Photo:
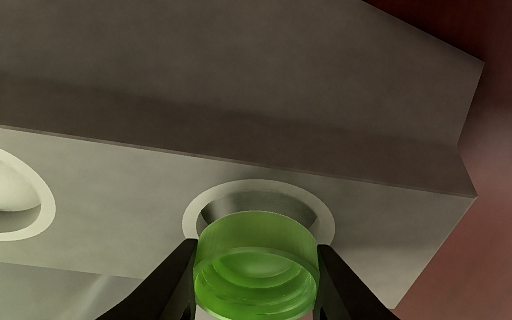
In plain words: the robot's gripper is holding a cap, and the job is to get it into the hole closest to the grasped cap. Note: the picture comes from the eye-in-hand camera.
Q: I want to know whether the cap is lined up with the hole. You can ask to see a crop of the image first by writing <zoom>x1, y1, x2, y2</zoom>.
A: <zoom>140, 60, 400, 320</zoom>
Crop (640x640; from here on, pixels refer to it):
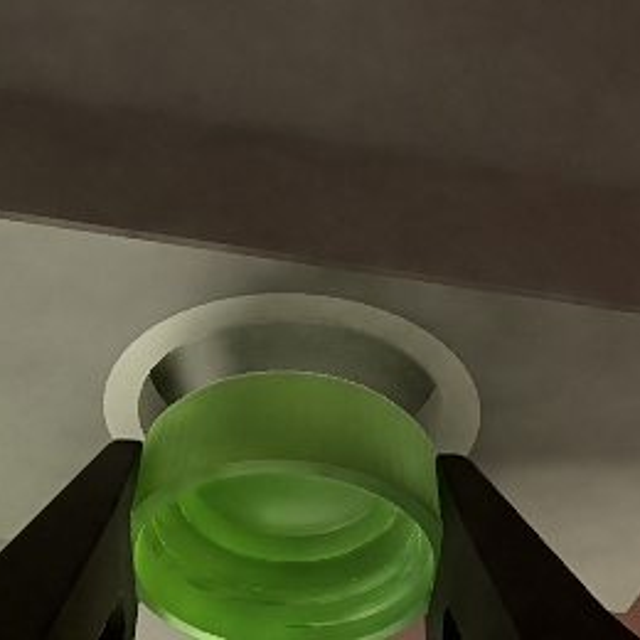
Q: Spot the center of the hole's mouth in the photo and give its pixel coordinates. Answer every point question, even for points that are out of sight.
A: (291, 420)
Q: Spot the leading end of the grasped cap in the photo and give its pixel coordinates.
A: (288, 465)
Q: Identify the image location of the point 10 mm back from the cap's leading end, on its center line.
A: (286, 545)
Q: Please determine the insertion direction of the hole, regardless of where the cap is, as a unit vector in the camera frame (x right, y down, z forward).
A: [0.02, -0.68, 0.74]
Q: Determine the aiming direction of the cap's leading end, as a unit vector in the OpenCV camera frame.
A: [0.02, -0.62, 0.78]
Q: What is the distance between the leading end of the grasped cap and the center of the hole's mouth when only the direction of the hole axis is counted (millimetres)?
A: 4
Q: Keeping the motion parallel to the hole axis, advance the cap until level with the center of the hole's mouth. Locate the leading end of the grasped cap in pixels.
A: (289, 430)
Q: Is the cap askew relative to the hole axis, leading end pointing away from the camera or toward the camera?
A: away
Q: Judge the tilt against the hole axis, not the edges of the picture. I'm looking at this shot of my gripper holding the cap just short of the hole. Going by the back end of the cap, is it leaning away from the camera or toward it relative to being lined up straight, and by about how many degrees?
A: Toward the camera, 4°
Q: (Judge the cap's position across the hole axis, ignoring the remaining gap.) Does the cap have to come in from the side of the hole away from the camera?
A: Yes
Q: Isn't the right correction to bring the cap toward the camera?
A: Yes
